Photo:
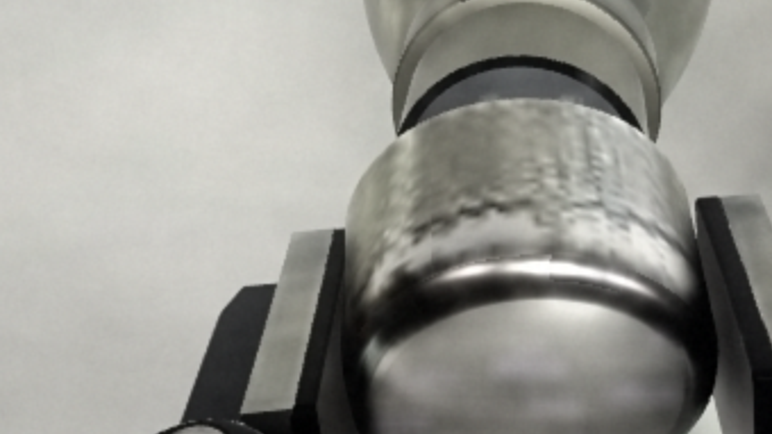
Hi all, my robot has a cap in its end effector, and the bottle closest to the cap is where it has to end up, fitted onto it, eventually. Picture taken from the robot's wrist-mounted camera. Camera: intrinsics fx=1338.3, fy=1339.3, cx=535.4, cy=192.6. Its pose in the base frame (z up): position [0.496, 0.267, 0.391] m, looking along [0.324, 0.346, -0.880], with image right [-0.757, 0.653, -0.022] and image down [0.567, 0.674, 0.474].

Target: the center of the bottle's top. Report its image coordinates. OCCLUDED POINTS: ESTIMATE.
(521, 176)

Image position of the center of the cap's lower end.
(517, 223)

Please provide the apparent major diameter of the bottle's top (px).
260

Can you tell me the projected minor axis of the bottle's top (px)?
229

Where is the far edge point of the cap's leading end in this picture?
(506, 337)

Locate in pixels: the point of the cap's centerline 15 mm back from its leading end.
(524, 320)

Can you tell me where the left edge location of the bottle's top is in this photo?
(389, 167)

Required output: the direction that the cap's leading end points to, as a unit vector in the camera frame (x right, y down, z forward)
[-0.06, -0.67, 0.74]

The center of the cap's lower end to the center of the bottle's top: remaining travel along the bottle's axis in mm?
12 mm

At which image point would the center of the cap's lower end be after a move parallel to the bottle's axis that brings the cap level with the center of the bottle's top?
(521, 176)

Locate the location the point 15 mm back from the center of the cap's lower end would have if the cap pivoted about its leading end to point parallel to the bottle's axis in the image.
(513, 294)

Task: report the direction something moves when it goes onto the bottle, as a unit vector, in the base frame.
[0.00, 0.00, -1.00]

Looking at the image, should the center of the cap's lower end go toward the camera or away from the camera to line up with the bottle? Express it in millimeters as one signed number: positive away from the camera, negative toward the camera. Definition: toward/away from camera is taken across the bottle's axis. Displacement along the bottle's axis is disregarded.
0

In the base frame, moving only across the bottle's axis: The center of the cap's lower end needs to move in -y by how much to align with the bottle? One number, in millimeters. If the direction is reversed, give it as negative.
0

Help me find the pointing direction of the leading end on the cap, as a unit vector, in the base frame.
[-0.10, -0.24, -0.97]

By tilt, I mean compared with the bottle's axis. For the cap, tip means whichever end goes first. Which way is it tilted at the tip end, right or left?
left

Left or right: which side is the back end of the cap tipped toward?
Right

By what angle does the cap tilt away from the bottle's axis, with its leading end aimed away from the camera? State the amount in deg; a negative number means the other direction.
-14

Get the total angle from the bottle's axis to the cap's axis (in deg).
15
